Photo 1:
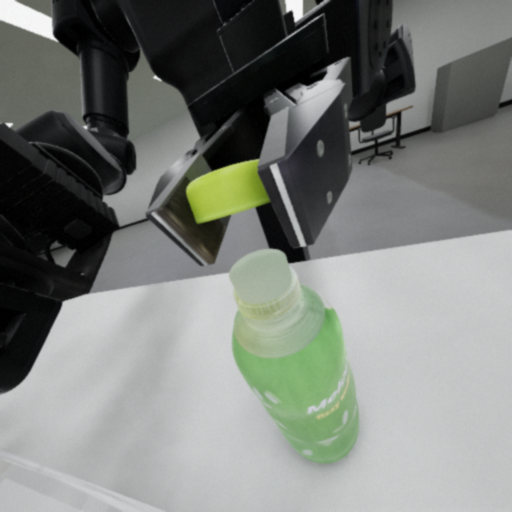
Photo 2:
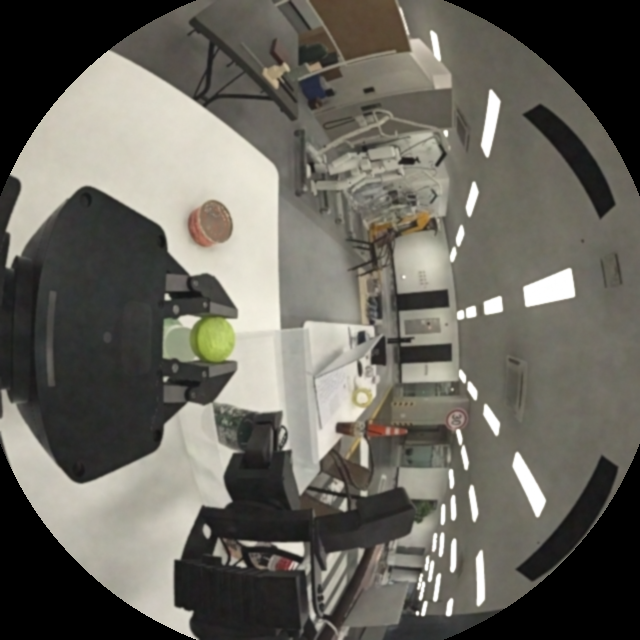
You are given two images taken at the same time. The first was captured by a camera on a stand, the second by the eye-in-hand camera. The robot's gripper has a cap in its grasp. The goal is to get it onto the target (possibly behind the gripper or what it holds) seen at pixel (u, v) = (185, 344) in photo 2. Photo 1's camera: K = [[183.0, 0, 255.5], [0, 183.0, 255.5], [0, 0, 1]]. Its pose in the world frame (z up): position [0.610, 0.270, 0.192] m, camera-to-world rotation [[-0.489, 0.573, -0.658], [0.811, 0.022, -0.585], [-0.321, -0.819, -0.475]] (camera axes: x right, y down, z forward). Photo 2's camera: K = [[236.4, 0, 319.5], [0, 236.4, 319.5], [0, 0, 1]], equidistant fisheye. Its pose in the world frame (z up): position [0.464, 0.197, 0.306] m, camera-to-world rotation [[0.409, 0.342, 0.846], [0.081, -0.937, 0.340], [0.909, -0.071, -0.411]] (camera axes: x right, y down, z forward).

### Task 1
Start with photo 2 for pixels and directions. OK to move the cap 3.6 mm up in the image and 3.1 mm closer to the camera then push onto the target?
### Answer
Not yet. That move goes the wrong way. Tilt the cap's rear end 12 deg farther from the camera, pivoting on its leading end. Move the cap 3.6 mm down in the image and 3.1 mm closer to the camera. Then guide it straight on.
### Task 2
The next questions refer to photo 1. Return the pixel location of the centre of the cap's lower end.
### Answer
(240, 209)
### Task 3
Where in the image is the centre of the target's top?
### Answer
(256, 265)
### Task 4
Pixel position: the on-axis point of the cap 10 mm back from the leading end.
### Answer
(231, 179)
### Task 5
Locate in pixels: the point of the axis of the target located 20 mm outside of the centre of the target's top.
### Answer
(240, 223)
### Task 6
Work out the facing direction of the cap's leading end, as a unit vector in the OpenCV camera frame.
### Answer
[0.28, 0.92, 0.29]
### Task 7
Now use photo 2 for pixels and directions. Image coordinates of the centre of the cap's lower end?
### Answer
(209, 339)
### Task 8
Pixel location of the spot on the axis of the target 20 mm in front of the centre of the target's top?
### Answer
(201, 344)
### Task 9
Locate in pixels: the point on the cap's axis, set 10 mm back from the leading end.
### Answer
(216, 339)
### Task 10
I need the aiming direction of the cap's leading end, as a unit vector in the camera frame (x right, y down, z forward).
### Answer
[-0.80, 0.06, 0.60]
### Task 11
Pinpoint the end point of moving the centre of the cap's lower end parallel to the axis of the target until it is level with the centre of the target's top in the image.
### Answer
(189, 339)
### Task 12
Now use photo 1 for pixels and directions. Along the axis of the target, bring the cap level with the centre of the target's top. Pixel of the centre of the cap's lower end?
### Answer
(263, 268)
